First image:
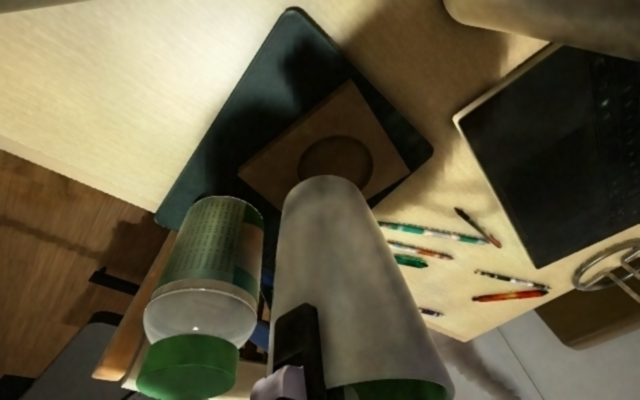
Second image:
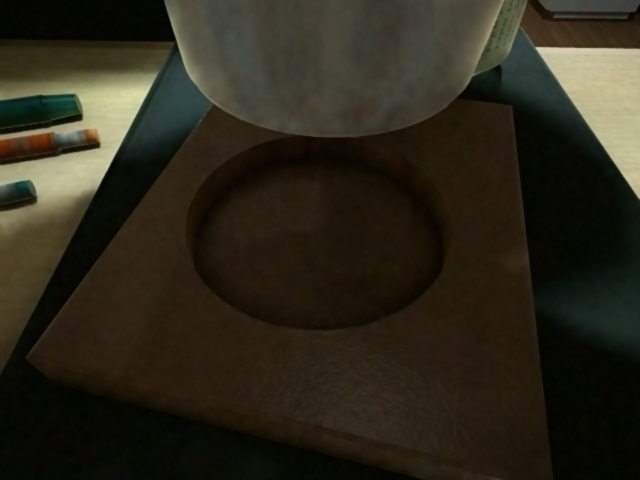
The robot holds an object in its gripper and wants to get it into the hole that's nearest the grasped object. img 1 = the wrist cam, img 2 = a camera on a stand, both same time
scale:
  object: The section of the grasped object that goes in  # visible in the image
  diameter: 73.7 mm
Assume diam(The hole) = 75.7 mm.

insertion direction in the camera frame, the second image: [-0.01, 0.65, 0.76]
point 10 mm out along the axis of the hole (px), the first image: (337, 177)
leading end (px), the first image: (323, 207)
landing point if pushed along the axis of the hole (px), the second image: (325, 163)
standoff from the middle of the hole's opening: 34 mm
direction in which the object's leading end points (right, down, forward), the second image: [-0.03, 0.65, 0.76]
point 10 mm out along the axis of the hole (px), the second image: (319, 186)
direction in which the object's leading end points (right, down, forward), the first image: [-0.10, -0.60, 0.80]
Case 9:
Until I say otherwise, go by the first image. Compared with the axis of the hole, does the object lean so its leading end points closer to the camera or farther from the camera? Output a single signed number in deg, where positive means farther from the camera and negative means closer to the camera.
+1
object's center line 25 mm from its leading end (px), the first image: (326, 225)
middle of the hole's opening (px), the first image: (335, 171)
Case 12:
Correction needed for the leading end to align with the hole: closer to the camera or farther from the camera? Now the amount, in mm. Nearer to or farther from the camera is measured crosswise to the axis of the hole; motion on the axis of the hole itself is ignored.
12 mm closer
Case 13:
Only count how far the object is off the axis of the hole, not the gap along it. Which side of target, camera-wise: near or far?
Far.
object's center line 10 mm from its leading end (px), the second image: (329, 20)
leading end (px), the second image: (328, 60)
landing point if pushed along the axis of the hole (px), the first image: (319, 186)
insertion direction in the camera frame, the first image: [-0.11, -0.61, 0.79]
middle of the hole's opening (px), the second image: (318, 212)
